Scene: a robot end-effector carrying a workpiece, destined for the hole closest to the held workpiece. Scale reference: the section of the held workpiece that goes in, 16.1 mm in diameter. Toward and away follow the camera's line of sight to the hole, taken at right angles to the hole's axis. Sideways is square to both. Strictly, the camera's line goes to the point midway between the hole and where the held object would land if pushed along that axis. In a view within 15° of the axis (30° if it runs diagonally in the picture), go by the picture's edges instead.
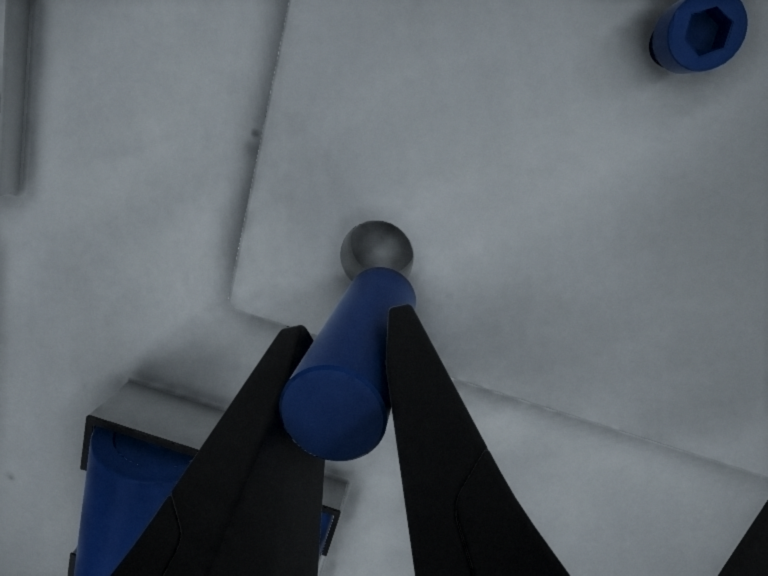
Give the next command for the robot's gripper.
Move the workpiece 4.8 mm left and 8.2 mm towards the camera. Then slide it straight in.
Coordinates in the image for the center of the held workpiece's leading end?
(381, 299)
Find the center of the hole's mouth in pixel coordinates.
(376, 257)
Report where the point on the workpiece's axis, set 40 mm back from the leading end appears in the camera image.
(346, 384)
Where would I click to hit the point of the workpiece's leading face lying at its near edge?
(394, 269)
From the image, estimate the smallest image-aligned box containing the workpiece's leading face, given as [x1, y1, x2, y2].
[347, 266, 416, 331]
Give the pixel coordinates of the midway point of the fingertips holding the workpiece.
(349, 335)
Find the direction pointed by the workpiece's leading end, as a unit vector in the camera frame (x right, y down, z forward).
[0.14, -0.32, 0.94]
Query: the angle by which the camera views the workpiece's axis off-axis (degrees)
21.7°
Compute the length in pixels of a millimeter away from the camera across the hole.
4.2
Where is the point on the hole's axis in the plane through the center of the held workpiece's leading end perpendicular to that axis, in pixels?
(375, 260)
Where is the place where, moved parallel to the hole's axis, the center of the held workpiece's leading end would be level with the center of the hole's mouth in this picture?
(383, 295)
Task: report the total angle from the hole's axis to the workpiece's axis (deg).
1.7°
